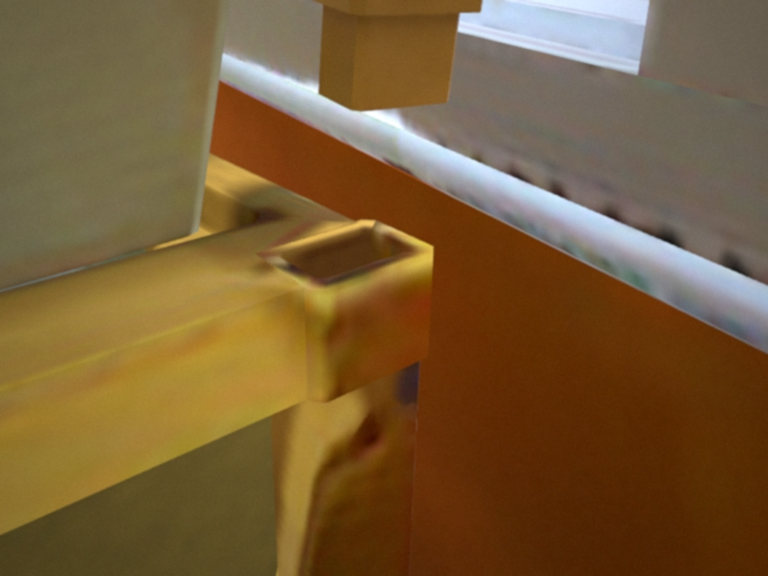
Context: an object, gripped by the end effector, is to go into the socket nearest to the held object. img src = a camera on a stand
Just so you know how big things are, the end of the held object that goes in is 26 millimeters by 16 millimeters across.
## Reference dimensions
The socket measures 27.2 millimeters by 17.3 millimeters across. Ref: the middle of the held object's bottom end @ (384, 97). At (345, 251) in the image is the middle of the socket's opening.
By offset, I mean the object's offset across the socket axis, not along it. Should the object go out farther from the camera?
No

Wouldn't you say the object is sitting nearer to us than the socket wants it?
No

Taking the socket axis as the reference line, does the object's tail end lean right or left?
Right

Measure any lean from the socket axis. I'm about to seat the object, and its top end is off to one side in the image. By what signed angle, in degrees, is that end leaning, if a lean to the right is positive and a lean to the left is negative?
4°

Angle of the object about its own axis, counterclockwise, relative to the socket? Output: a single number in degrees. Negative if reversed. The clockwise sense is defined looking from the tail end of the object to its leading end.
-5

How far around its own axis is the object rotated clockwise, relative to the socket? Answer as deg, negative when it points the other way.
5

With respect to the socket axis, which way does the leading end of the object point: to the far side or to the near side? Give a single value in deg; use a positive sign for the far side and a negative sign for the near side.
2

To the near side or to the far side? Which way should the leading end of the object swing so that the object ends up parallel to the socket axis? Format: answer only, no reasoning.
Near side

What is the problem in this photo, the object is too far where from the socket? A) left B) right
B

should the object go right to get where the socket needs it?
no

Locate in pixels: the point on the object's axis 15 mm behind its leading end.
(390, 26)

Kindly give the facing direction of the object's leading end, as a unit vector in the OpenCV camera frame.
[-0.09, 0.88, 0.47]

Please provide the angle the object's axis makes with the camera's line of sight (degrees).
75°

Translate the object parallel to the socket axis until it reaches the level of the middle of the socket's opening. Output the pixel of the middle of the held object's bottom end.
(381, 240)

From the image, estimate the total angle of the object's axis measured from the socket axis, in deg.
5°
